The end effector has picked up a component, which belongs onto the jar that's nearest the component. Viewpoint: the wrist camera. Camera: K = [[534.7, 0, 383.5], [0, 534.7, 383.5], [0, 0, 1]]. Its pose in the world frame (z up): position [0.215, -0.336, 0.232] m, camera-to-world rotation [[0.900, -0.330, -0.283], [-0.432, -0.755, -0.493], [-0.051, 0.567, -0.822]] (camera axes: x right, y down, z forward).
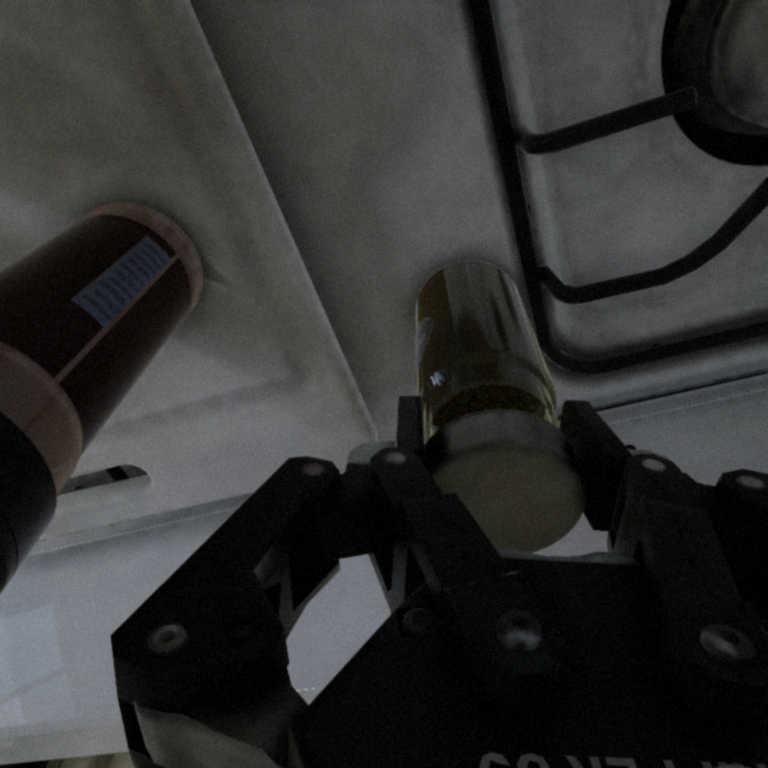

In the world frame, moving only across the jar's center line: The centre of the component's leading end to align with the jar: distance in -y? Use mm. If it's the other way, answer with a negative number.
-4

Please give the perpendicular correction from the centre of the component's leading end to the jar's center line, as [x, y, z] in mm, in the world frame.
[1.4, 4.4, 0.0]

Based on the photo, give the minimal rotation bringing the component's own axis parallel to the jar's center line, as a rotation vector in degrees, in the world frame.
[1, 0, 0]

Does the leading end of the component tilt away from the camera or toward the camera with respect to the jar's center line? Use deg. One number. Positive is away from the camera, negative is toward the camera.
1

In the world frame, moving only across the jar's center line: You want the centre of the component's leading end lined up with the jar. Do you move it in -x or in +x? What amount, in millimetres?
1 mm +x

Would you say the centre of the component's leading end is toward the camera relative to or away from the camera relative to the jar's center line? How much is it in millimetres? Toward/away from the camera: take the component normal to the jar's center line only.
5 mm away
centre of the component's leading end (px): [495, 471]
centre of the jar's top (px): [490, 434]
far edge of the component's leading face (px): [504, 524]
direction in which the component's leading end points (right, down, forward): [0.06, -0.56, 0.83]
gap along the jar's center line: 11 mm
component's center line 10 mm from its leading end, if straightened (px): [499, 496]
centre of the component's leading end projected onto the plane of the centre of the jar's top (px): [490, 445]
